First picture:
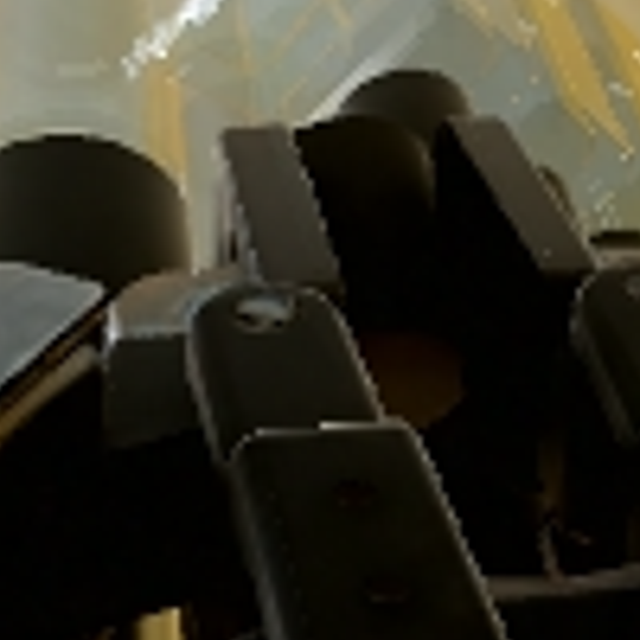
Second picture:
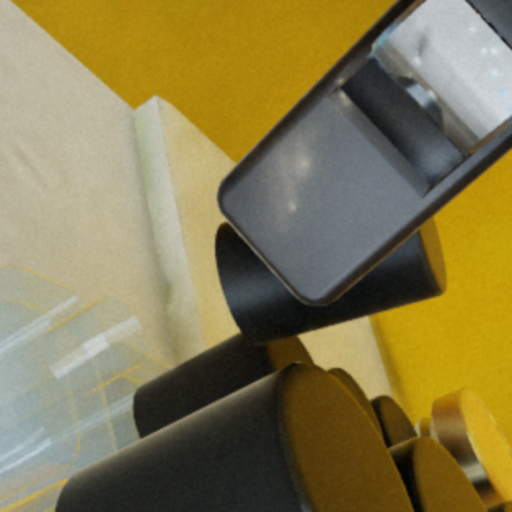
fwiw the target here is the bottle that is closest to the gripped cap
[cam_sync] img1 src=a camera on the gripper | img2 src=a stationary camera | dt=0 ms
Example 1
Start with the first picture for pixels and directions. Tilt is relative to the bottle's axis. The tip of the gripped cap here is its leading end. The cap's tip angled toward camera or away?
toward
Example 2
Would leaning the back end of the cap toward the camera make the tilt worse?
No
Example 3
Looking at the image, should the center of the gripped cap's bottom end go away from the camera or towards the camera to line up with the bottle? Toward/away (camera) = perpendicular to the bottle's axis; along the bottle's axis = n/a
Towards
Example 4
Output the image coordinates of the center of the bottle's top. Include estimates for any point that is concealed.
(297, 50)
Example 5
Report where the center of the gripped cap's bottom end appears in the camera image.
(342, 177)
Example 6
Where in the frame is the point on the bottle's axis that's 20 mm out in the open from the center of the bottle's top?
(317, 152)
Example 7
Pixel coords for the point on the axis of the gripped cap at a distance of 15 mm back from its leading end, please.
(360, 287)
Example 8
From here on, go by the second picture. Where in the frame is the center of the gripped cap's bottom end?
(243, 283)
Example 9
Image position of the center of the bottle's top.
(122, 330)
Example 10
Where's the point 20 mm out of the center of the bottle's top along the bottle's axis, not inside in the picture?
(225, 270)
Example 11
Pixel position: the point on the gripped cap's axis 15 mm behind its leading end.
(339, 253)
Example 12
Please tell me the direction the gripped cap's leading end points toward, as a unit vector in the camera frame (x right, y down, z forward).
[-0.85, 0.24, 0.47]
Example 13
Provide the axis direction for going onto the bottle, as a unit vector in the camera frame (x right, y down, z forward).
[-0.75, 0.41, 0.51]
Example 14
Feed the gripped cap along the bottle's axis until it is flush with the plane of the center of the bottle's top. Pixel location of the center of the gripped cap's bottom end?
(139, 342)
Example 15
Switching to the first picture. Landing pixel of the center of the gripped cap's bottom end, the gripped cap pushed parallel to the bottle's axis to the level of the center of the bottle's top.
(319, 72)
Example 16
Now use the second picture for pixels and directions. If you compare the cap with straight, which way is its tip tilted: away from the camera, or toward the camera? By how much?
Toward the camera, 1.7 degrees
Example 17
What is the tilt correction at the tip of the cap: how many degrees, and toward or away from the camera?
1.7° away from the camera
